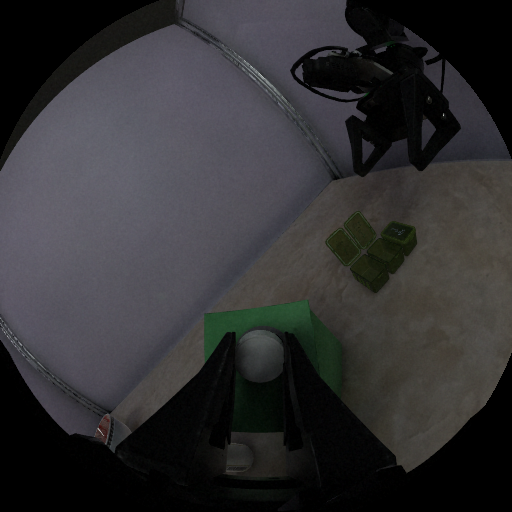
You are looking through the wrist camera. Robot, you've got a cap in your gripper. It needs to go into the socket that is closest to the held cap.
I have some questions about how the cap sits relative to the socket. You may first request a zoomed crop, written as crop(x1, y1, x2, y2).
crop(200, 290, 300, 390)
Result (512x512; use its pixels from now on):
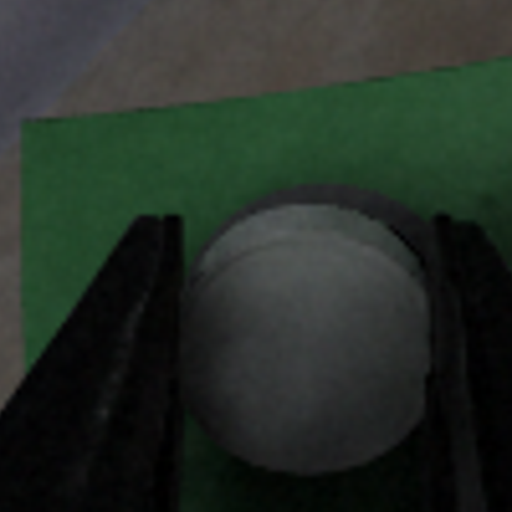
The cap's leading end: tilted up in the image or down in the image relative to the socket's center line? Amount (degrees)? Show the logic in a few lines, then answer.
Leading end at (308, 321)
10 mm back along its center line: (307, 350)
If it were straight, that would be at (289, 319)
The difference has a component of 30.9 px down in the image
At about 9.13 px/mm, that's 30.9 / 9.13 = 3.4 mm
Its back end leans asin(3.4 / 10) = 20° that way, so its leading end points up in the image
Final answer: Up, 20°
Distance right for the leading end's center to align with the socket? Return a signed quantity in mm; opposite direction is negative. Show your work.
Leading end at (308, 321), socket at (319, 325)
Gap along the axis ≈ 7.2 mm
Pushed straight in, it lands at (320, 322)
Its miss has a component of 1.4 px right
Scale that way ≈ 8.1 px/mm
Offset = 1.4 / 8.1 = 0.2 mm
Final answer: -0.2
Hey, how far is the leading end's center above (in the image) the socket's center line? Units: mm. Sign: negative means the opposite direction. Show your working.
Leading end at (308, 321), socket at (319, 325)
Gap along the axis ≈ 7.2 mm
Pushed straight in, it lands at (320, 322)
Its miss has a component of 3.3 px up in the image
Scale that way ≈ 7.89 px/mm
Offset = 3.3 / 7.89 = 0.4 mm
Final answer: 0.4
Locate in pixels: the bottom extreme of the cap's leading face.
(309, 430)
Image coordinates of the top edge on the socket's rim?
(318, 206)
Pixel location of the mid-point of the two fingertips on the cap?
(309, 264)
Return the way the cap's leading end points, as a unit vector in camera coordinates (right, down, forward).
[0.03, 0.19, 0.98]
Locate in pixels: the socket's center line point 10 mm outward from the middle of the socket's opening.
(302, 324)
